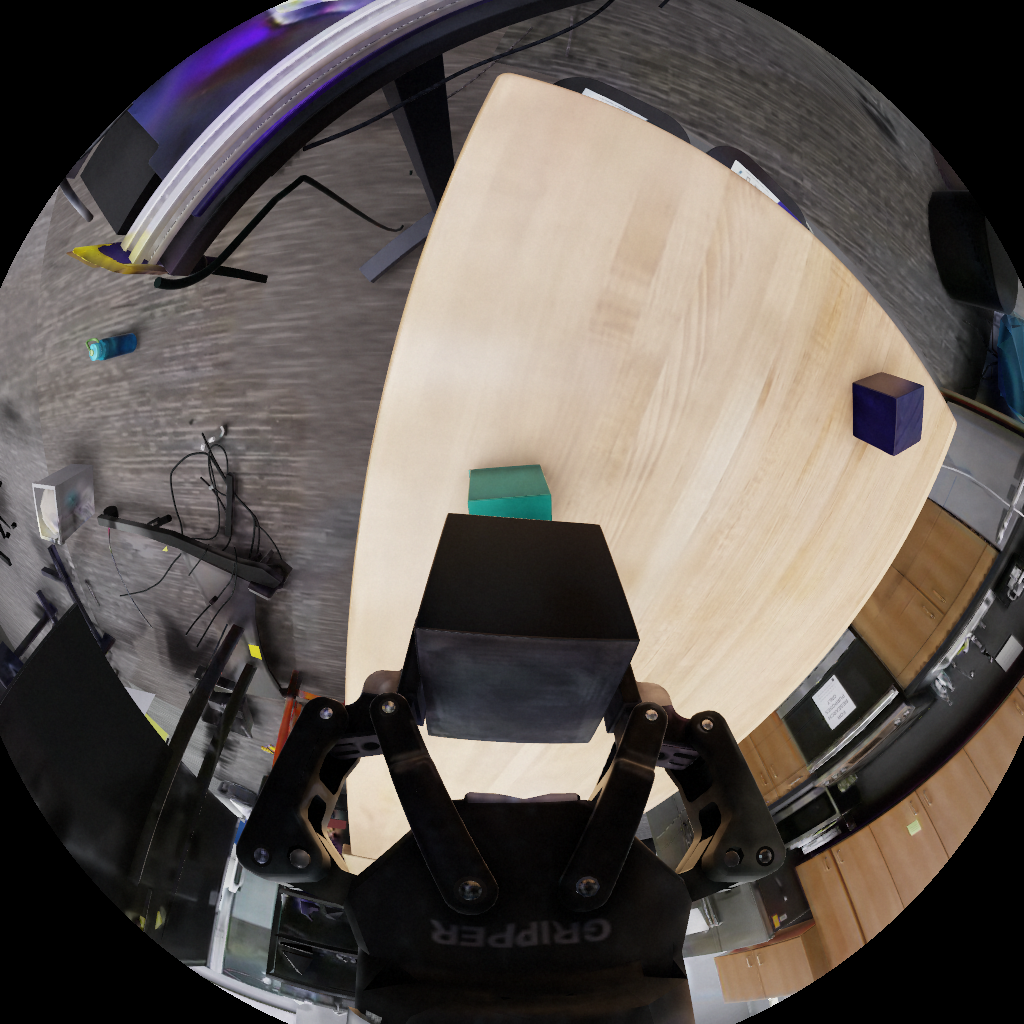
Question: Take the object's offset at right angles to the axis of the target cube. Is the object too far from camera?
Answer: Yes
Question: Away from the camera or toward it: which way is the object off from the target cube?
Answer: away
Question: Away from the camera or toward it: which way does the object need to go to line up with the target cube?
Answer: toward
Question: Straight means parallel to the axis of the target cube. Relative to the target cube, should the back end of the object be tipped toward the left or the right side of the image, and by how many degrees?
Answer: Toward the right side, 4.0 degrees
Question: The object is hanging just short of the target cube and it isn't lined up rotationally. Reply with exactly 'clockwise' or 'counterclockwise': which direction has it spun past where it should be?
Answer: clockwise
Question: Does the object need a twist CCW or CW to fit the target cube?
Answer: It needs an 8.4° twist CCW.
